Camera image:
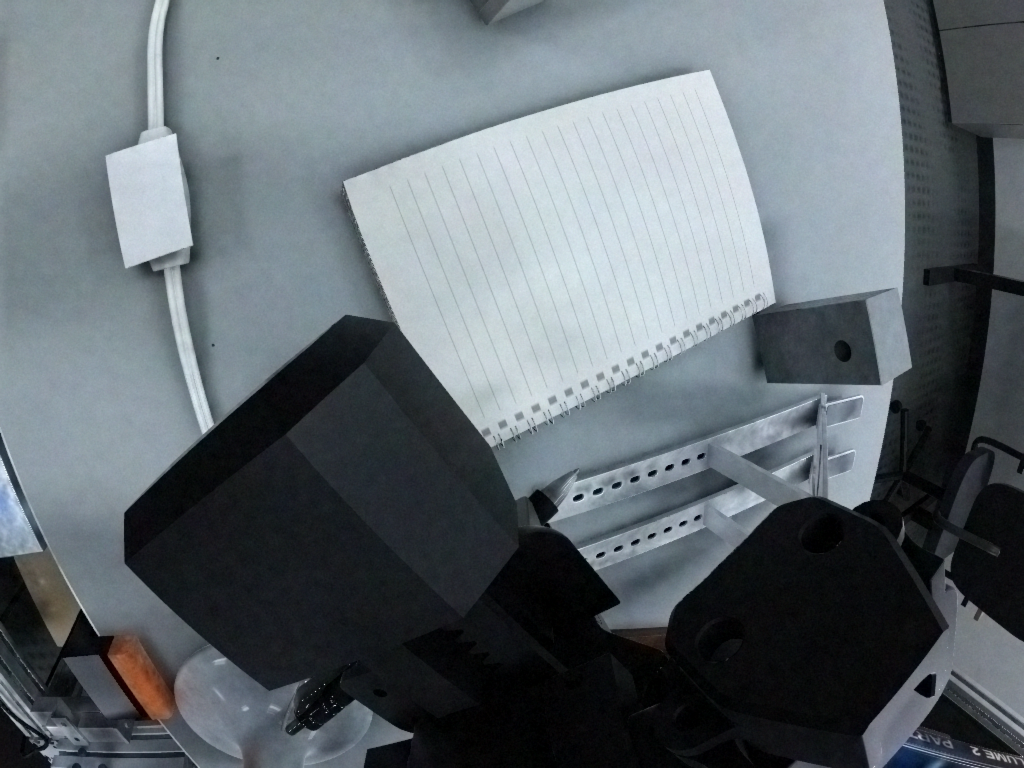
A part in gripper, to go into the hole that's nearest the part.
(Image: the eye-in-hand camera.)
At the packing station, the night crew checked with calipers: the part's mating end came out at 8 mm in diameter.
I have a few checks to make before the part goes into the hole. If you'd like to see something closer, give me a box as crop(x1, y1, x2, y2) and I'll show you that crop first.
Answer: crop(420, 160, 920, 660)
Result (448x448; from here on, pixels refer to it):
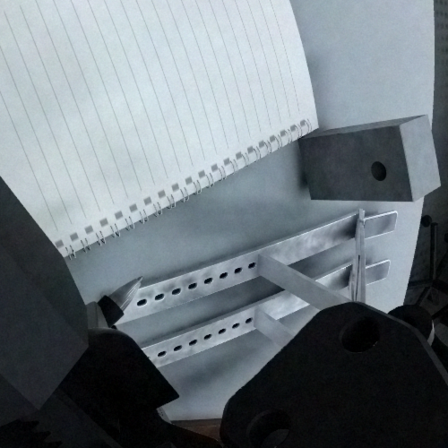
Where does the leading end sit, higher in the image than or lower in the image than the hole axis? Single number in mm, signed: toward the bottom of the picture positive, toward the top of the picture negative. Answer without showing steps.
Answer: 2.5
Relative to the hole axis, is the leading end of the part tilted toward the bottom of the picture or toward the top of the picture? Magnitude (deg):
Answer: 24° up
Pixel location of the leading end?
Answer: [142, 276]
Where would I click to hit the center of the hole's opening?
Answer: [378, 171]
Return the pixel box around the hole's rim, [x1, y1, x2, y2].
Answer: [371, 161, 386, 181]
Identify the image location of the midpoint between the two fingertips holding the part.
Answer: [92, 320]
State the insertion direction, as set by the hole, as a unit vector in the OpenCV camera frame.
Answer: [0.93, -0.29, 0.24]
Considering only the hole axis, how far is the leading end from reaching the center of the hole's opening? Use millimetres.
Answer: 154.0 mm
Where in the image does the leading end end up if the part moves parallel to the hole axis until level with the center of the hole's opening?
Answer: [380, 175]
